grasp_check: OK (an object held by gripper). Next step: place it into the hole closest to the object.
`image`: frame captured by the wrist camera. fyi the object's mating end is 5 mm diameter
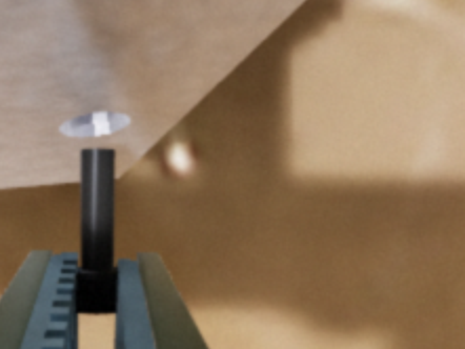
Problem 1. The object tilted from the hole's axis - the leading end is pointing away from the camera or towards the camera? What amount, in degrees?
8 deg towards
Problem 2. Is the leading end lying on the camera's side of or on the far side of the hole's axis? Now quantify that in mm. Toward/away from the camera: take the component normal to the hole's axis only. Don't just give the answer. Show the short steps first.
Leading end at [97, 150], hole at [94, 125]
Gap along the axis ≈ 2.8 mm
Pushed straight in, it lands at [95, 131]
Its miss has a component of 5.7 px away from the camera
Scale that way ≈ 2.2 px/mm
Offset = 5.7 / 2.2 = 2.6 mm
So: 2.6 mm to the far side
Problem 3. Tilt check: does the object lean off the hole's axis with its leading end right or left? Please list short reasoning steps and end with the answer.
Leading end at [97, 150]
20 mm back along its center line: [97, 289]
If it were straight, that would be at [116, 289]
The difference has a component of 19.1 px left
At about 6.85 px/mm, that's 19.1 / 6.85 = 2.8 mm
Its tail end leans asin(2.8 / 20) = 8° that way, so its leading end points right
So: Right
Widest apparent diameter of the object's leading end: 34 px
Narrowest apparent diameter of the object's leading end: 5 px
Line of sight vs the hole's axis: 73 deg
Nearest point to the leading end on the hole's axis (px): [97, 145]
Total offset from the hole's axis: 2.6 mm
